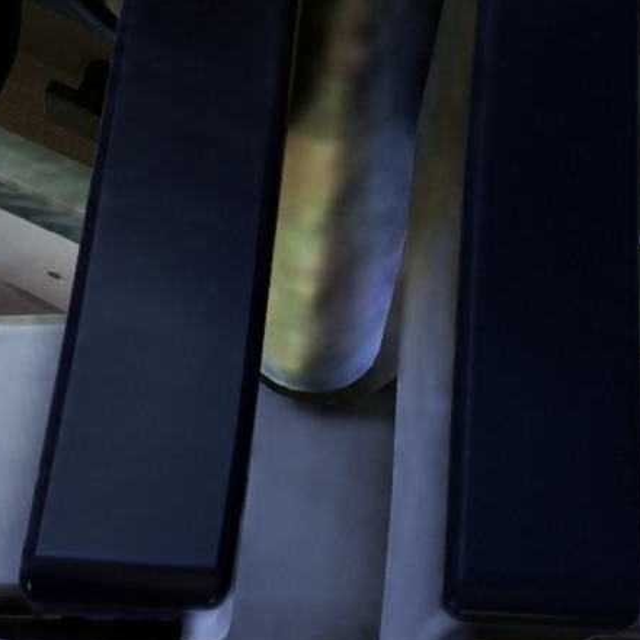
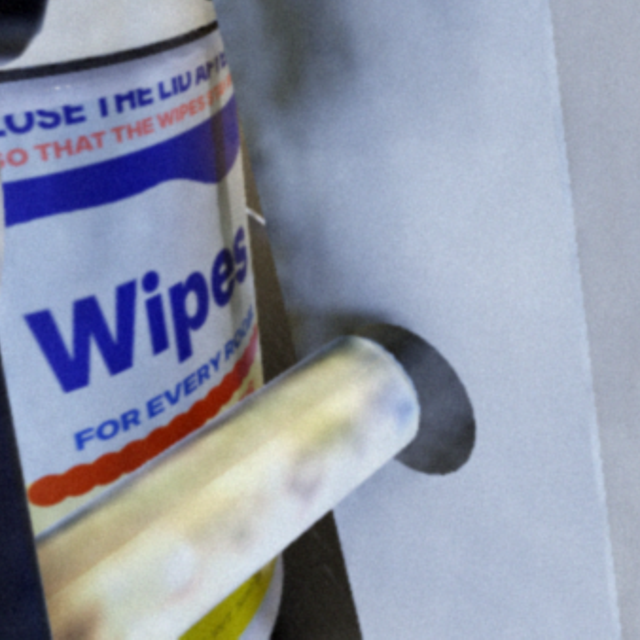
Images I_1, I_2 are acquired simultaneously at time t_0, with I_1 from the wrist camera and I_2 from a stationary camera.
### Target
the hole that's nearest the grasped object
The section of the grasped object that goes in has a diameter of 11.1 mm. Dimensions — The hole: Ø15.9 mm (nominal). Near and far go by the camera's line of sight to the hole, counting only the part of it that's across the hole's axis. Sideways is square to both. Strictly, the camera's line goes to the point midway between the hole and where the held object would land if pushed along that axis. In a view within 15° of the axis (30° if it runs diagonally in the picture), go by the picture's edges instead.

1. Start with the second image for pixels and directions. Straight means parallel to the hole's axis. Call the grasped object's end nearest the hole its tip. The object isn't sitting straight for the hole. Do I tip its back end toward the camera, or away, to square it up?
Toward

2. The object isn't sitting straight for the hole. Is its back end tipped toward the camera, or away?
Away

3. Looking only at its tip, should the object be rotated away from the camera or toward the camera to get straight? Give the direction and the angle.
Away from the camera, 7°

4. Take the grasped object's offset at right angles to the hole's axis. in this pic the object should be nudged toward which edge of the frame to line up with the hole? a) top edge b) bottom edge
b

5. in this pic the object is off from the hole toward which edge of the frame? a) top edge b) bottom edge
a

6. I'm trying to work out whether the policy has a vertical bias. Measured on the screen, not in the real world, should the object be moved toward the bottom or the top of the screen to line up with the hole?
Bottom

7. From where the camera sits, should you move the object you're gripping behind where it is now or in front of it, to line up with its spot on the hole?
Behind
